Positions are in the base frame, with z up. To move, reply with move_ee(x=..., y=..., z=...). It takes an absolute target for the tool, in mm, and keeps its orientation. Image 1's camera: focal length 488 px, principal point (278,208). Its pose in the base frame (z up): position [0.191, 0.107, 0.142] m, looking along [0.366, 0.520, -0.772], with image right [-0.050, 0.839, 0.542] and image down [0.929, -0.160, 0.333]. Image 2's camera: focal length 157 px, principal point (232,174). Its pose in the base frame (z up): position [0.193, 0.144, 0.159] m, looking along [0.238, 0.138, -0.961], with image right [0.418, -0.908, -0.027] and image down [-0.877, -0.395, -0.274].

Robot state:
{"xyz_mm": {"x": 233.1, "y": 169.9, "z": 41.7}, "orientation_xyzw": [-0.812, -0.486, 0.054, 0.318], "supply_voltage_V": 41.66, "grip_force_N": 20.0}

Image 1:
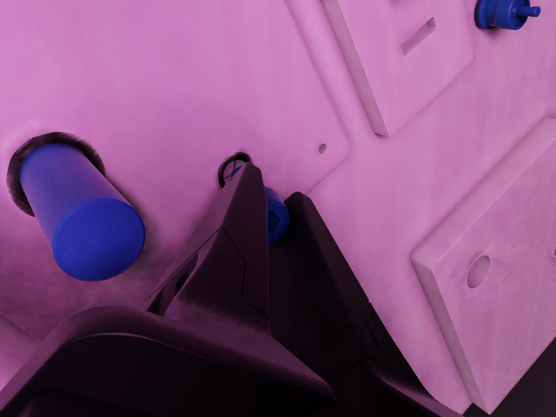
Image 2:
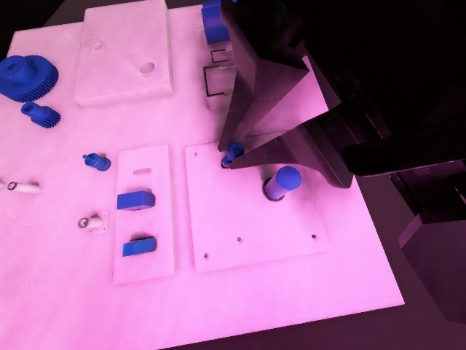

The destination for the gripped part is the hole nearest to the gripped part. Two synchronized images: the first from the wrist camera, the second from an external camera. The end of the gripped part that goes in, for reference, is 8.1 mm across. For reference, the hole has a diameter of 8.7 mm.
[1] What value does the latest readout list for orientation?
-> [-0.812, -0.486, 0.054, 0.318]
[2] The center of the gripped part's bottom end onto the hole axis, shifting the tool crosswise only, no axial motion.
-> move_ee(x=233.7, y=170.1, z=41.7)
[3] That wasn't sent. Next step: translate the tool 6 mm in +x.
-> move_ee(x=239.1, y=169.9, z=41.7)
